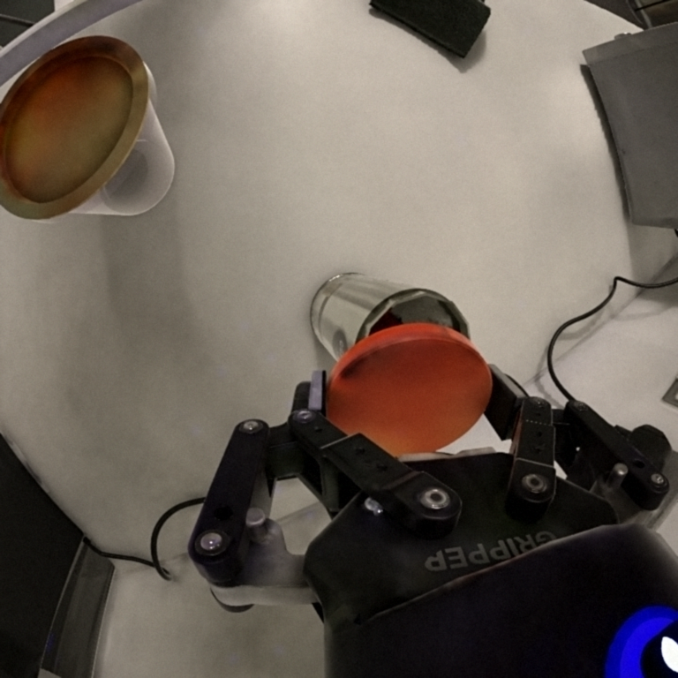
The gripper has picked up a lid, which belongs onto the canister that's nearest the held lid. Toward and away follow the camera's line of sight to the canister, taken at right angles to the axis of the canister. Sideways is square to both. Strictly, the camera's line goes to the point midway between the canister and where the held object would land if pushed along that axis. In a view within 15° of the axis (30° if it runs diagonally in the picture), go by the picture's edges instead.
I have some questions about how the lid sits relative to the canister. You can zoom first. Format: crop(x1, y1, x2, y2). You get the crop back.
crop(260, 160, 630, 530)
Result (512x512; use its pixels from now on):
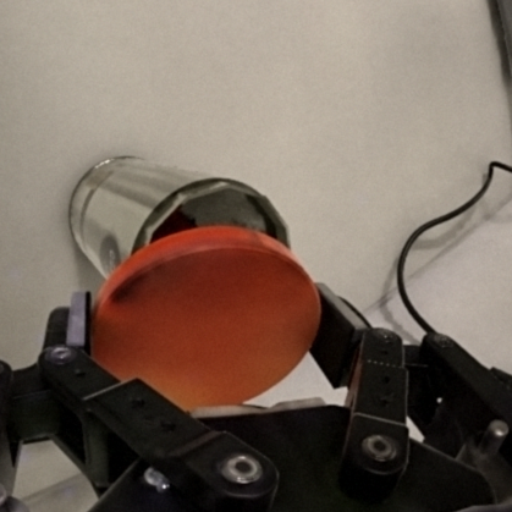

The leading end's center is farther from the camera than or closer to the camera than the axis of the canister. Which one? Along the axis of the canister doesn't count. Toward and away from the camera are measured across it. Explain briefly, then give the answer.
Leading end at (203, 323), canister at (222, 272)
Gap along the axis ≈ 24.5 mm
Pushed straight on, it lands at (175, 298)
Its miss has a component of 23.5 px closer to the camera
Scale that way ≈ 2.17 px/mm
Offset = 23.5 / 2.17 = 10.8 mm
Final answer: closer

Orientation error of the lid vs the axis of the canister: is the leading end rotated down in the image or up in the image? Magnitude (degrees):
up, 23°

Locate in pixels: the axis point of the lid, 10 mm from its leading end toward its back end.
(209, 344)

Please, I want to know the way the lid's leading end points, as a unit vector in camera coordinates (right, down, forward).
[-0.03, -0.56, 0.83]

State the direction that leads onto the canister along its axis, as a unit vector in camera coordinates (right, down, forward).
[-0.26, -0.25, 0.93]
